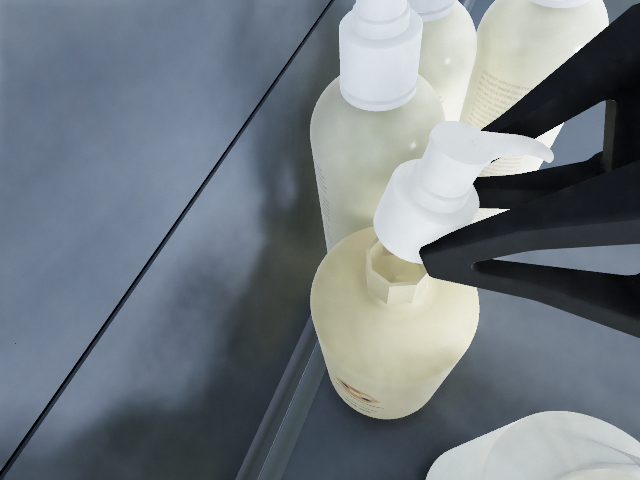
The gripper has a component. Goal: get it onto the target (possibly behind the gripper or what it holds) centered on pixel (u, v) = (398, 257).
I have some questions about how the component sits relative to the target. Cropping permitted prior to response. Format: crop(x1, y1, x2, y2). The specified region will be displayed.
crop(320, 70, 560, 310)
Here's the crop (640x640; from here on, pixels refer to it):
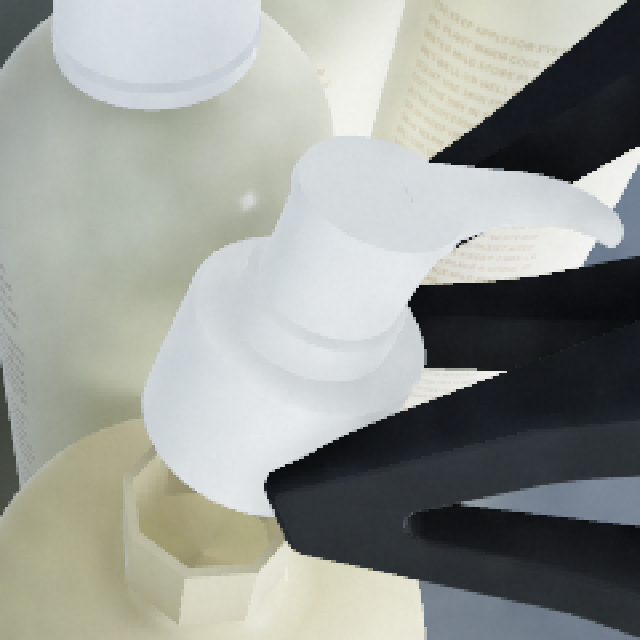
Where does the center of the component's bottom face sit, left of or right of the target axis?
right
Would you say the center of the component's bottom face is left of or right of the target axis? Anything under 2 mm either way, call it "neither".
right
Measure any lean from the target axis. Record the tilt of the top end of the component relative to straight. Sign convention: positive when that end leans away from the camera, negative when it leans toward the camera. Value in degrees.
7°
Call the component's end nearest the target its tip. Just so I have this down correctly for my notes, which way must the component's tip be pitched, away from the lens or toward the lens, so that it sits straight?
Away
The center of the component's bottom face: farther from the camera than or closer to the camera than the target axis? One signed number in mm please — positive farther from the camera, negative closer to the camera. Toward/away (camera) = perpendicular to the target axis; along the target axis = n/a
9.0
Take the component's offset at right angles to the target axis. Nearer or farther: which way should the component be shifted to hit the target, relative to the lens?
Nearer
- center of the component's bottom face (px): (250, 422)
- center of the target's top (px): (209, 499)
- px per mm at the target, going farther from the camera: 6.5
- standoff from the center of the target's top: 6.6 mm
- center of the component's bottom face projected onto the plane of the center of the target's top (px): (245, 448)
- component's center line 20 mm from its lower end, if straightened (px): (269, 328)
